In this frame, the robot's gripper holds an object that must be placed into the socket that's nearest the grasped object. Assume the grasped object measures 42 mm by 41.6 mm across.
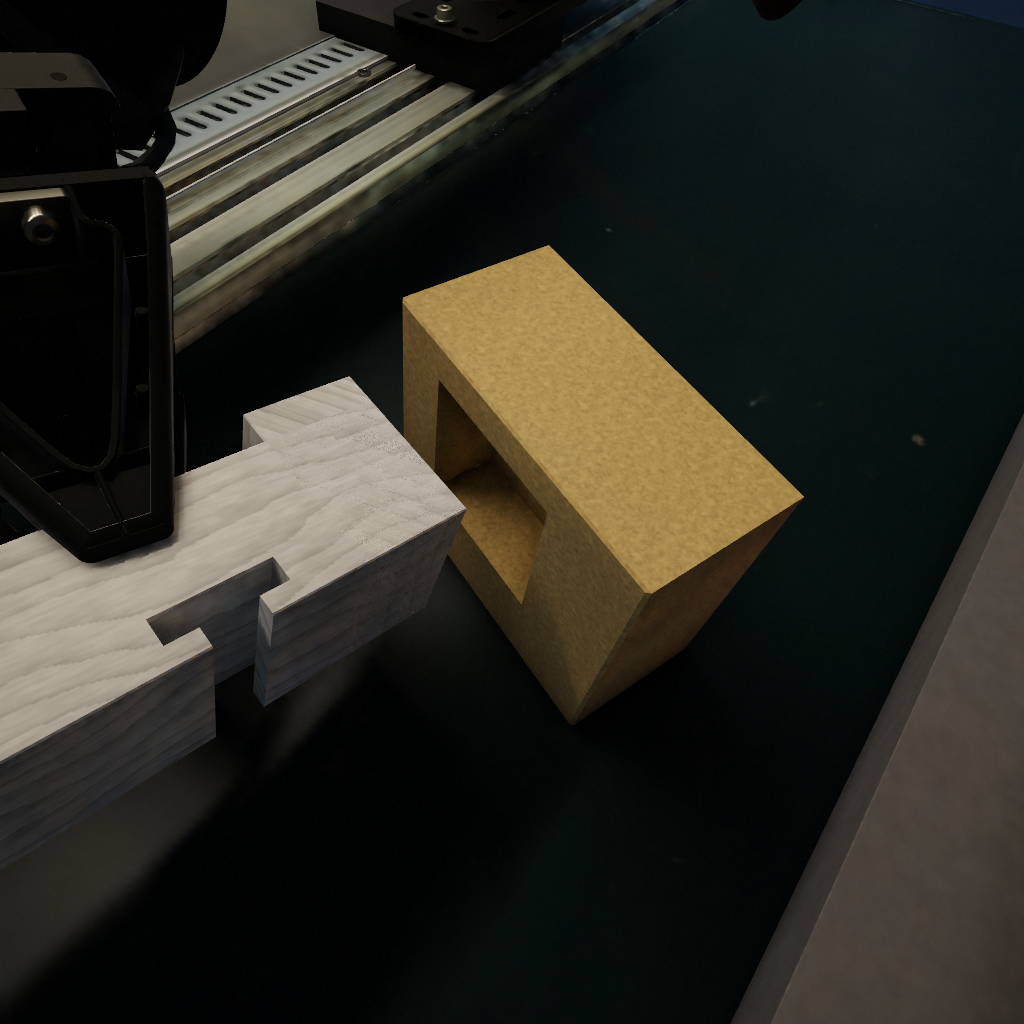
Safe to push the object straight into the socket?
No. Swing the object's rear end 12° further from the camera, pivoting on its leading end. Roll it 4° anticlockwise, as seen from its rear end. Move the object 9.9 mm toward the bottom of the picture and 2.8 mm further from the camera. Then push it straight in.
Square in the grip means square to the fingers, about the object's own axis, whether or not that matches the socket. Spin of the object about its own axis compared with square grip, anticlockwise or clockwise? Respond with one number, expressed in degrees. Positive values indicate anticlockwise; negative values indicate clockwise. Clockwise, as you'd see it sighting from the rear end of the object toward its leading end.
-1
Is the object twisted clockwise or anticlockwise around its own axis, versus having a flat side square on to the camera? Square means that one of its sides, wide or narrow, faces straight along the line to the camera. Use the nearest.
anticlockwise
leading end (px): (389, 497)
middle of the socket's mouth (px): (482, 497)
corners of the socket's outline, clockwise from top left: (438, 379), (547, 513), (521, 604), (433, 486)
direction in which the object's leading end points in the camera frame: [0.71, -0.41, 0.58]
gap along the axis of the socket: 22.0 mm
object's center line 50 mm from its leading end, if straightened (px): (178, 598)
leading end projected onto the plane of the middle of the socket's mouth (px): (468, 460)
